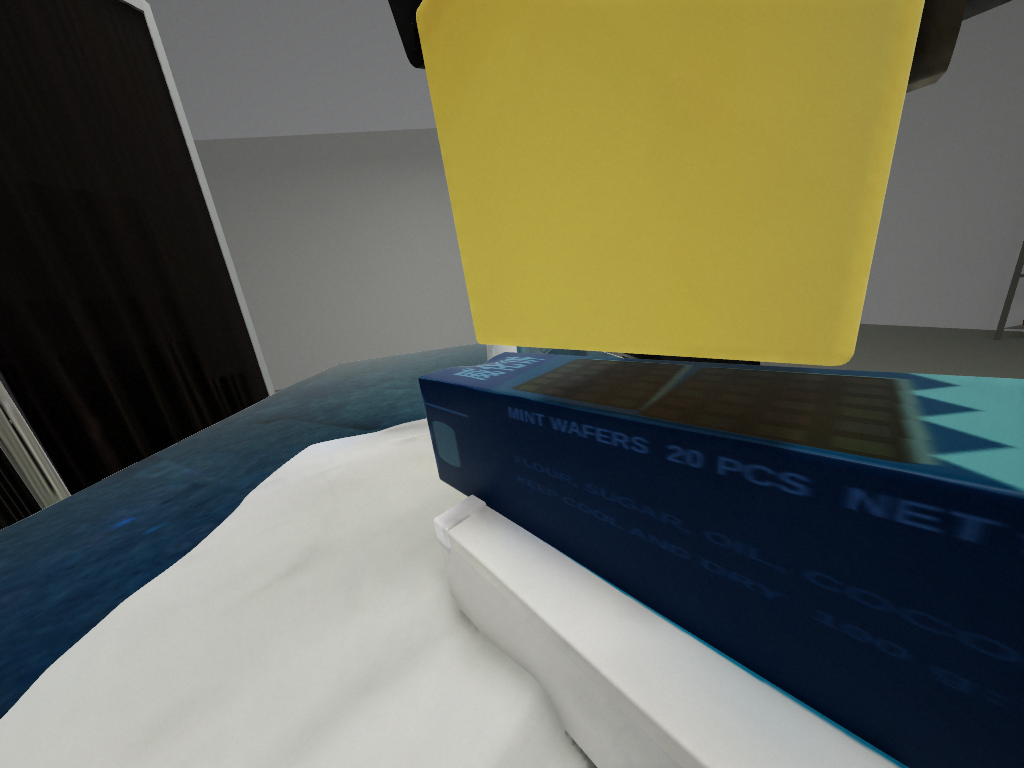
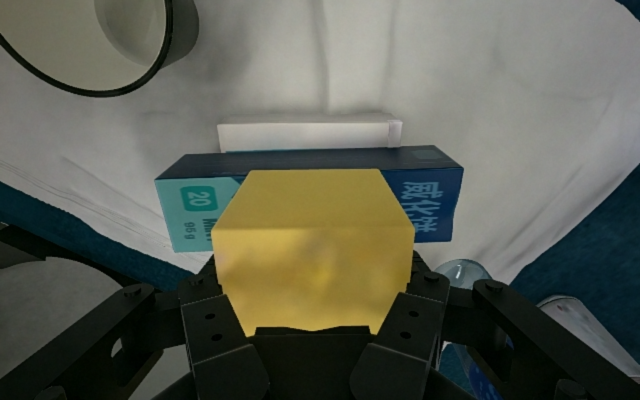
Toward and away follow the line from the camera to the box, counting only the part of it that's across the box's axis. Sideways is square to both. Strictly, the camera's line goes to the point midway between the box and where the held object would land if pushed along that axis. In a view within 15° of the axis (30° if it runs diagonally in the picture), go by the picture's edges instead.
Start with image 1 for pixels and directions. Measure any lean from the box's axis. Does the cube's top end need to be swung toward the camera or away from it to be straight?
The top end needs to be swung away from the camera.

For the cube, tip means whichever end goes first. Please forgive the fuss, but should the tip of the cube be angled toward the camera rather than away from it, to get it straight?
Yes

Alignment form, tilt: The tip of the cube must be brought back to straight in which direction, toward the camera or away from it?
The tip must be brought back 4° toward the camera.

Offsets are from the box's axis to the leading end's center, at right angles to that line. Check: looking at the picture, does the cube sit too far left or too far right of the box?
Too far left
